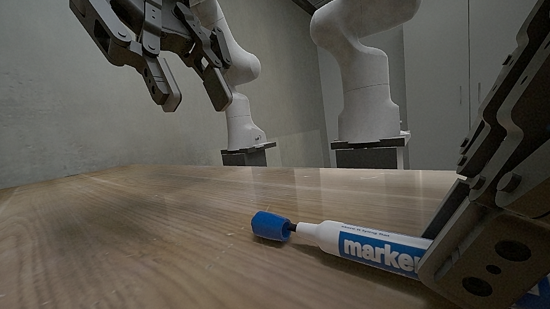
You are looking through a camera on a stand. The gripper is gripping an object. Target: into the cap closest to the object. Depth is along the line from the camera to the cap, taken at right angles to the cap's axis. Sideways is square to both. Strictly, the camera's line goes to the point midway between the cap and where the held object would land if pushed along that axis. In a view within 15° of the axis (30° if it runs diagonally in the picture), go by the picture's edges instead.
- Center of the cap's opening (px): [286, 229]
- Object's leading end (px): [287, 227]
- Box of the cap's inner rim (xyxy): [282, 221, 290, 238]
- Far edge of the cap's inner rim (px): [290, 230]
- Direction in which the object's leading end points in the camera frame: [-0.75, 0.02, 0.66]
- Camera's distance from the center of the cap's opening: 14.6 cm
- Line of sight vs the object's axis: 60.3°
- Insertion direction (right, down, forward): [-0.75, 0.03, 0.66]
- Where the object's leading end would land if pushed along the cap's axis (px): [286, 227]
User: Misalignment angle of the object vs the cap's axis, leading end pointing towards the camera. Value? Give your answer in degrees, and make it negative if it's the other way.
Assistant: 0.0
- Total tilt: 0.1°
